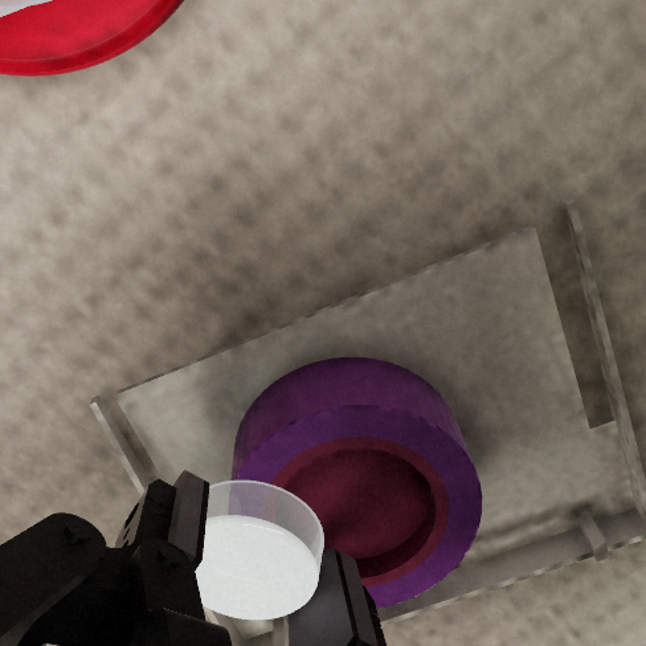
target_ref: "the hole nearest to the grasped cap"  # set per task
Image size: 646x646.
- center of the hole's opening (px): (355, 516)
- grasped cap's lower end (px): (252, 533)
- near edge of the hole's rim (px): (354, 448)
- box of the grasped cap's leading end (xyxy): [181, 480, 324, 581]
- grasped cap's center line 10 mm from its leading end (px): (245, 564)
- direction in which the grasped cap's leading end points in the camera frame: [0.12, -0.53, 0.84]
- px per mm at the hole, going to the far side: 3.0
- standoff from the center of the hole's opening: 6.6 mm
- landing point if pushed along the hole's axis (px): (253, 517)
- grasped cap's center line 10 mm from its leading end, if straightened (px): (251, 560)
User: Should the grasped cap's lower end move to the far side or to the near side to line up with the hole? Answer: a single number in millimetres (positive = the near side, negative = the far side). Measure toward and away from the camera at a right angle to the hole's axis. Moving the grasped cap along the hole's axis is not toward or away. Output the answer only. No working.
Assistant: -1.4
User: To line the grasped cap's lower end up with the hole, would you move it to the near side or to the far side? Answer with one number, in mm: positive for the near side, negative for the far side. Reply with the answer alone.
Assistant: -1.4
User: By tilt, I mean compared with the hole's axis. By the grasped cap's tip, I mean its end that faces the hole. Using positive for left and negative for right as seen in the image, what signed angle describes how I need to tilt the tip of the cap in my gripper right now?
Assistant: 9°
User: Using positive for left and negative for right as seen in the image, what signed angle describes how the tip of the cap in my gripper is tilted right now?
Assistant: -9°
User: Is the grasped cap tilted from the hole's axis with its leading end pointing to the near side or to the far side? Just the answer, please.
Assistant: near side
